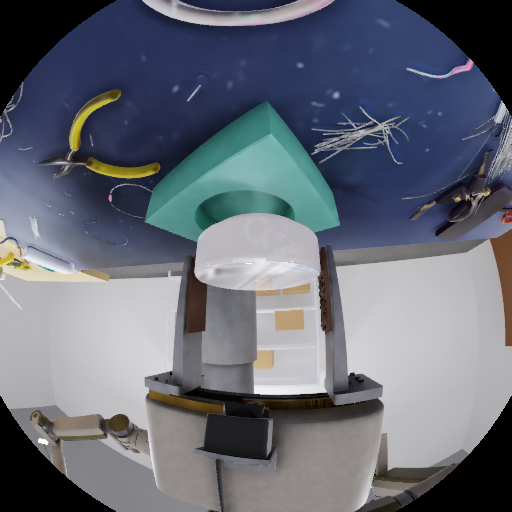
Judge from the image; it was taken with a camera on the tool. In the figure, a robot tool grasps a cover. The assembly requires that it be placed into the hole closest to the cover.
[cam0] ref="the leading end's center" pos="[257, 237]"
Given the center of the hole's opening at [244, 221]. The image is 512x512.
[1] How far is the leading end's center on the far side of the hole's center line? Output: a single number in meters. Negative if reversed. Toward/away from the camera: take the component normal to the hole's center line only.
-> -0.0171
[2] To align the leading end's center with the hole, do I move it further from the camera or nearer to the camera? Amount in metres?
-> further, 0.0171 m
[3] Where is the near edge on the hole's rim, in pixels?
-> [242, 190]
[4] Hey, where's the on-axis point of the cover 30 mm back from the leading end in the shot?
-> [258, 280]
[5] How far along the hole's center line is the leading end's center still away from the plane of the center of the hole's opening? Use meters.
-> 0.0221 m
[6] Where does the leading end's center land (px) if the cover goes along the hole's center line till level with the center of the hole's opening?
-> [257, 209]
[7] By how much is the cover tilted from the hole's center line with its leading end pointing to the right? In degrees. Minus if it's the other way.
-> 1.1
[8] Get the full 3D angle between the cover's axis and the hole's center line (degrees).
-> 1.2°
